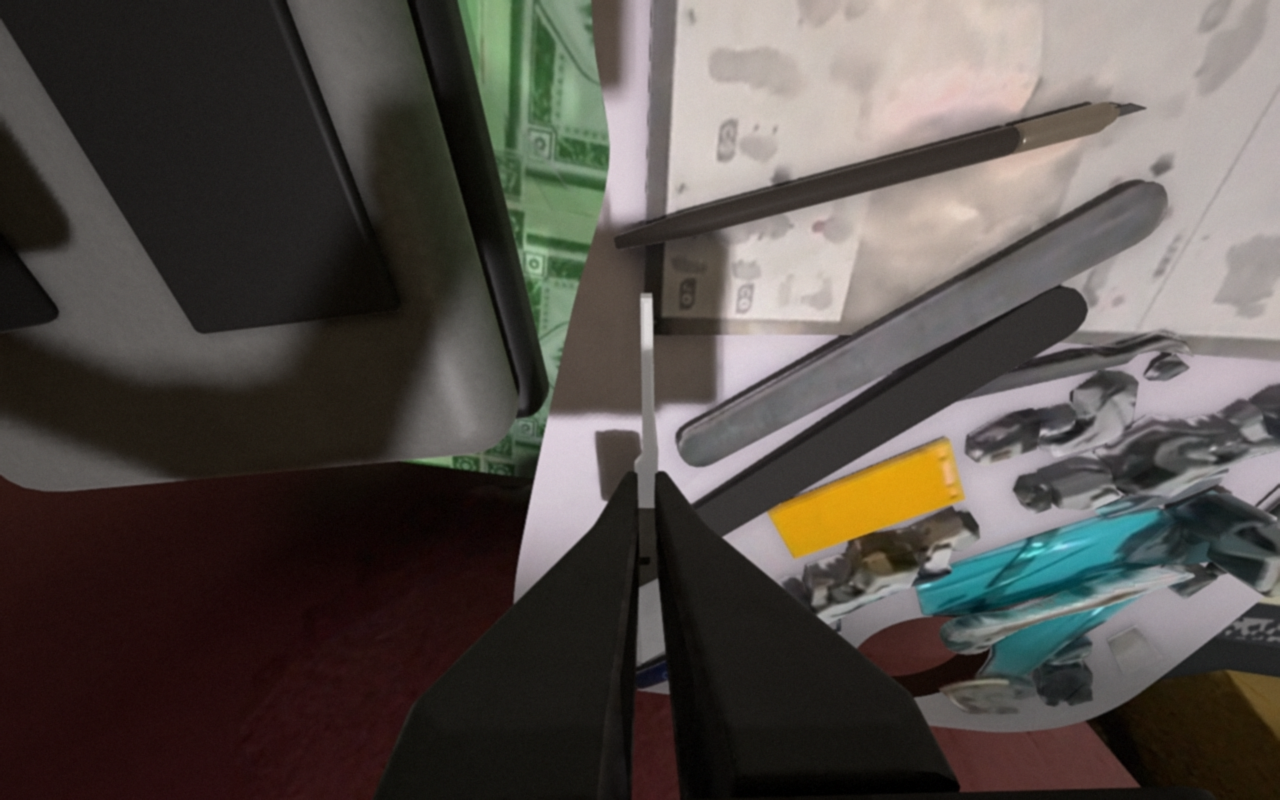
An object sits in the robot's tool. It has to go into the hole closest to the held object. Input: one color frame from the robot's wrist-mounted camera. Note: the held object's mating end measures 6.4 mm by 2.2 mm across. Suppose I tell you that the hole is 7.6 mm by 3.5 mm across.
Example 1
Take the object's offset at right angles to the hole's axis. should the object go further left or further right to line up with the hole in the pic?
further left
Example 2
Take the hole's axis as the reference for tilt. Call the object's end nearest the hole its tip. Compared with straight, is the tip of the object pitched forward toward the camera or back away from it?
The tip is pitched back away from the camera.
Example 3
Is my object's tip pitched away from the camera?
Yes.
